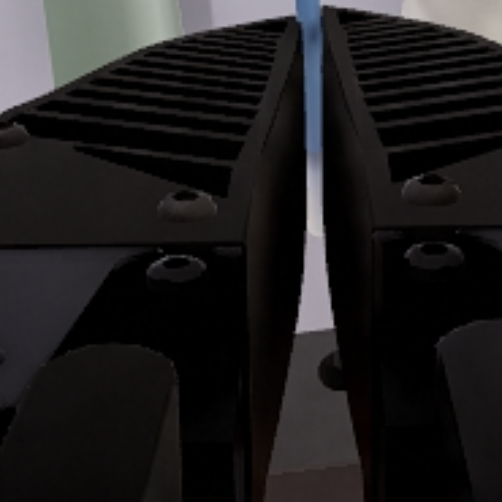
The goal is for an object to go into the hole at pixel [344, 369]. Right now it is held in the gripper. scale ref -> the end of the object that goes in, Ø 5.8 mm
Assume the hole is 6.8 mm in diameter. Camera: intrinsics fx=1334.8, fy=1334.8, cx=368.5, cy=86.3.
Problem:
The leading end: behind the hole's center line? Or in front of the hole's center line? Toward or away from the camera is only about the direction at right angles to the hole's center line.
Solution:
Behind
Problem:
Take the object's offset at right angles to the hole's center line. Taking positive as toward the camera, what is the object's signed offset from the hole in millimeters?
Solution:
-7.6 mm
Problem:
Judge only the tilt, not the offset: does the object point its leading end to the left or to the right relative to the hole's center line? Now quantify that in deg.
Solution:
5° left
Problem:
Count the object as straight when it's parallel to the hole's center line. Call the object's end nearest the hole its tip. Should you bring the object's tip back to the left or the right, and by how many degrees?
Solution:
The right, 5°
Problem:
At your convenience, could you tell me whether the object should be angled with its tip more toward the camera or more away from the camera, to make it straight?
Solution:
Toward
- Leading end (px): [323, 229]
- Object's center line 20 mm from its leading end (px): [314, 105]
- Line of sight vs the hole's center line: 41°
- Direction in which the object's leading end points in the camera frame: [0.03, 0.75, 0.66]
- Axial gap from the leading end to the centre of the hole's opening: 16.5 mm
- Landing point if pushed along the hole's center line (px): [341, 323]
